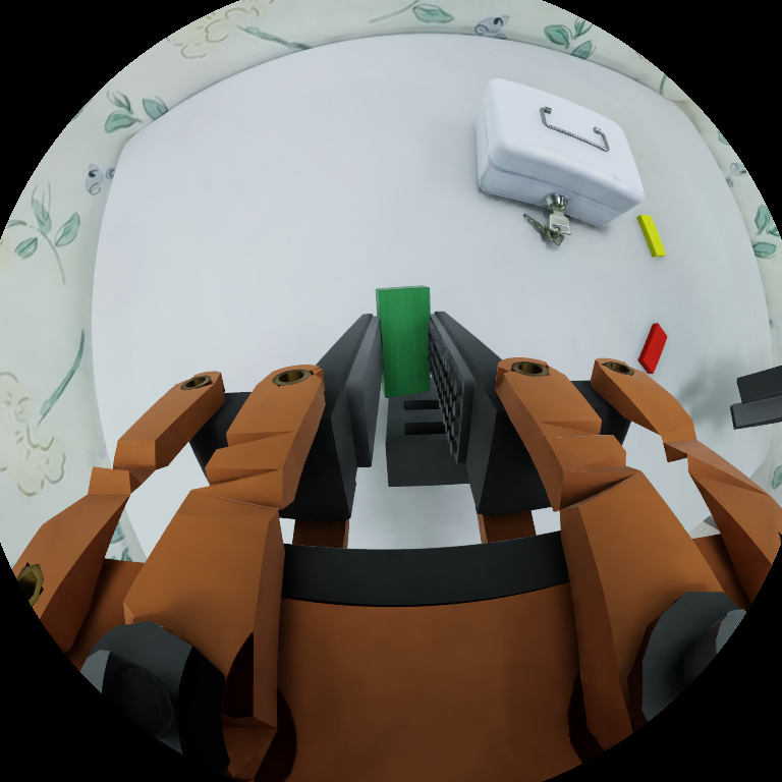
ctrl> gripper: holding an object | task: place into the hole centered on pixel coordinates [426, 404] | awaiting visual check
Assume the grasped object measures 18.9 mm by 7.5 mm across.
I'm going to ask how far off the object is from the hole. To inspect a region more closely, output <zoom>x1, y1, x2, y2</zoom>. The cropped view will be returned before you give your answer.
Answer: <zoom>310, 270, 500, 460</zoom>
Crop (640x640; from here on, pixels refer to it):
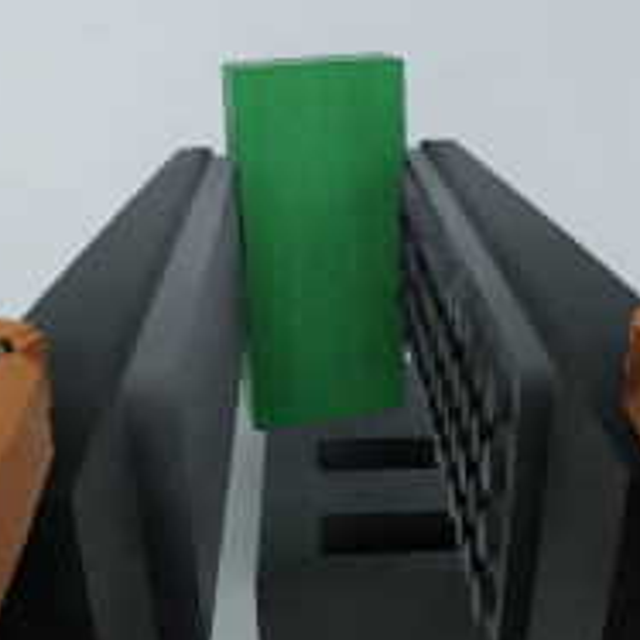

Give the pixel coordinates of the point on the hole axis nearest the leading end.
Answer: (393, 392)

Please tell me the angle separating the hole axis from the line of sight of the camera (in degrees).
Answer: 59°

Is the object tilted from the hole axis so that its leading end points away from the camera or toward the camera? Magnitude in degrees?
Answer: 0°

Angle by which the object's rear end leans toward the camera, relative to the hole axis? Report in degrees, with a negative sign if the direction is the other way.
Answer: 0

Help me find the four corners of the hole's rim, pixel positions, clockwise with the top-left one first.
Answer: (316, 439), (461, 435), (470, 467), (317, 471)

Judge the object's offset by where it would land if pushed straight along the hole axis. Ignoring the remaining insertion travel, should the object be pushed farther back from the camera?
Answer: Yes.

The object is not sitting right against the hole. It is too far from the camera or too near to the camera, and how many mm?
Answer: Too near to the camera, by 4 mm.

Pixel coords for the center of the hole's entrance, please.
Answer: (391, 453)

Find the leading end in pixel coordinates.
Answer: (323, 407)

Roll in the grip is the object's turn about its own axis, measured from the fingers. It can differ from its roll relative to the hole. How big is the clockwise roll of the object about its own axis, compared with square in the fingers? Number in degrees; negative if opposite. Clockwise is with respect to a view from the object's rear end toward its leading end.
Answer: -14

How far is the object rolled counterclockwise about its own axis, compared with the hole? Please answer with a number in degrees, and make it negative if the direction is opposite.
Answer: 15

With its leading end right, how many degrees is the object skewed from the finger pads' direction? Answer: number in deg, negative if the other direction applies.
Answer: 0

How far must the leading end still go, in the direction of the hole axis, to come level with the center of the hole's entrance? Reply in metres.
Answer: 0.009 m

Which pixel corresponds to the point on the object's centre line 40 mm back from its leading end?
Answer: (313, 81)

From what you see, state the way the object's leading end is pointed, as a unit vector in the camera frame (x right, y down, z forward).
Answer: [0.05, 0.88, 0.46]

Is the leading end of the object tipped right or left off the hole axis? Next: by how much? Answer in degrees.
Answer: 0°

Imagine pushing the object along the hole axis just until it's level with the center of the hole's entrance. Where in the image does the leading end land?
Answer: (325, 469)

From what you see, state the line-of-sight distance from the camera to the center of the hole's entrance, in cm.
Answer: 12.8 cm
